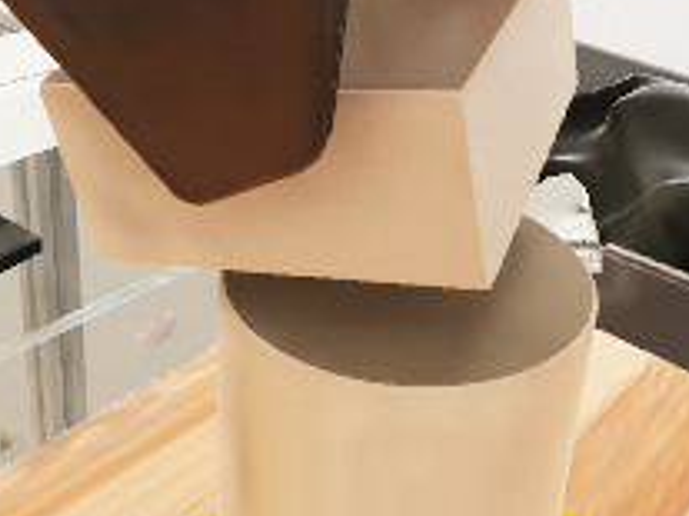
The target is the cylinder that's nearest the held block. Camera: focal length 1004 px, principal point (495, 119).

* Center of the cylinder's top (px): (412, 268)
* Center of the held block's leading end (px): (363, 166)
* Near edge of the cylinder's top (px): (408, 390)
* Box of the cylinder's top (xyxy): [217, 183, 599, 388]
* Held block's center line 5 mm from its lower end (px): (352, 110)
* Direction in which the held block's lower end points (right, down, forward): [0.11, 0.88, 0.46]
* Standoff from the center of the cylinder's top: 8 mm
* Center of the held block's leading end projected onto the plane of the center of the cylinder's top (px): (357, 253)
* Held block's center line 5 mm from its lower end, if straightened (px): (367, 108)
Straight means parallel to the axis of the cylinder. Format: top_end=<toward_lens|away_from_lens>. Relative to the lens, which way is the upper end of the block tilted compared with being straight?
top_end=toward_lens
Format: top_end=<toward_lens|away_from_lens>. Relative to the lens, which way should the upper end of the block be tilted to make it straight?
top_end=away_from_lens
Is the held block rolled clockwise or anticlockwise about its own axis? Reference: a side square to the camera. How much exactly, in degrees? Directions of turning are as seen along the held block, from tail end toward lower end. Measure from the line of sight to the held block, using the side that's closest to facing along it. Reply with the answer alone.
27.0° clockwise
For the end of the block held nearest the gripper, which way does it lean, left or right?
left
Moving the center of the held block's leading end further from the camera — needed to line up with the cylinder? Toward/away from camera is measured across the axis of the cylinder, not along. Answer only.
No
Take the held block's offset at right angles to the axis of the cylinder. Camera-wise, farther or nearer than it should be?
Farther
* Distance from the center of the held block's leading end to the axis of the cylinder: 5 mm
